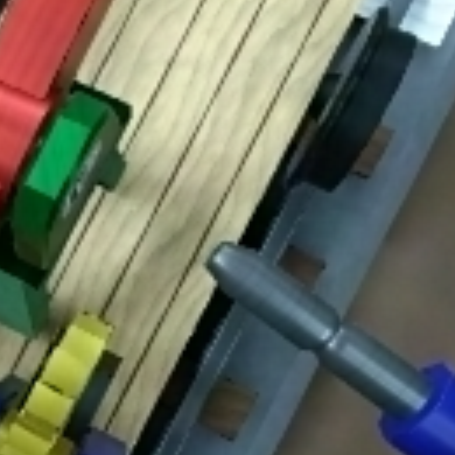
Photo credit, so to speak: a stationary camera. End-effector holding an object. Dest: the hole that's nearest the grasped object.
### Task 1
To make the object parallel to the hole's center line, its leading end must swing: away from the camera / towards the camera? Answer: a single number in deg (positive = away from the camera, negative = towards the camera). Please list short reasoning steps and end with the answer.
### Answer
If it were straight, the object would be seen about 92° from end-on
It's seen about 100° from end-on
Its back end leans 100 - 92 = 8° away from the camera, so its leading end points towards the camera
Answer: 8
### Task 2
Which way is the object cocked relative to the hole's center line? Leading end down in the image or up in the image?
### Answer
up
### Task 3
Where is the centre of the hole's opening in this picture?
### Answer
(80, 179)
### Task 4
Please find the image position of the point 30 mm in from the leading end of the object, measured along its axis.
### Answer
(403, 392)
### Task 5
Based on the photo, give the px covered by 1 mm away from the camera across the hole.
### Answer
0.8
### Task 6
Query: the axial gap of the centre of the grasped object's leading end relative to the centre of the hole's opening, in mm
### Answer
20.2 mm
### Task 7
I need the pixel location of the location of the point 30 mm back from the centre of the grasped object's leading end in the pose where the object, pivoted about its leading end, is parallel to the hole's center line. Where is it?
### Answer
(441, 360)
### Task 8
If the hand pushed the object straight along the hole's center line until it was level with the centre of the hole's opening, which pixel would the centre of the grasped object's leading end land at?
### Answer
(77, 188)
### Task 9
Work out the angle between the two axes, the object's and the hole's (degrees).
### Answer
14°
